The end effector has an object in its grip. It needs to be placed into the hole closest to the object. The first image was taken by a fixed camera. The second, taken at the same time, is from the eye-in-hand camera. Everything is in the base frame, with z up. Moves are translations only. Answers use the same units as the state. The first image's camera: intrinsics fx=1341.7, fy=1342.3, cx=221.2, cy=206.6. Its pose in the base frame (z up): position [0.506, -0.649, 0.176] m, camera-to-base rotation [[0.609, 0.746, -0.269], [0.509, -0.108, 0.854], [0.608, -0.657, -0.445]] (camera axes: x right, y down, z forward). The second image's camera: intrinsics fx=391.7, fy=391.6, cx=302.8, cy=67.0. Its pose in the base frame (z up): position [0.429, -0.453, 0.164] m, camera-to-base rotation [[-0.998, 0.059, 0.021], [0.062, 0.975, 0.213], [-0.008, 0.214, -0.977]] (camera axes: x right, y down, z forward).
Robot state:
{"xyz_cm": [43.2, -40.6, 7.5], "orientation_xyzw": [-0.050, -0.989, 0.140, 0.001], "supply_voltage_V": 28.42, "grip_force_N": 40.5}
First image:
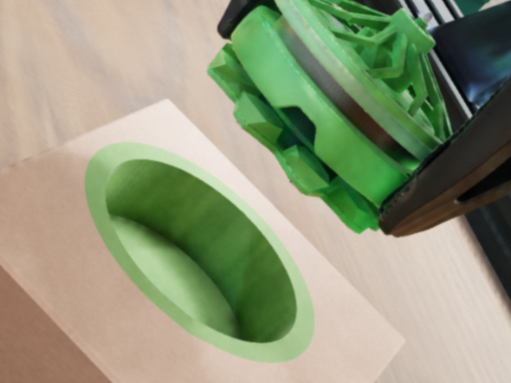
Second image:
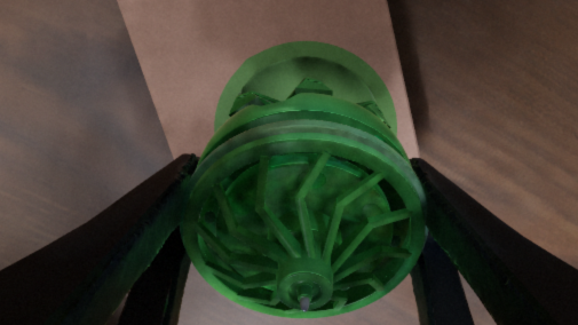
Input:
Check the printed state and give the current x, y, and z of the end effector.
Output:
[43.2, -40.6, 7.5]
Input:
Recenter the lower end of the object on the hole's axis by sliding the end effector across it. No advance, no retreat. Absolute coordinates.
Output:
[43.2, -40.2, 7.5]
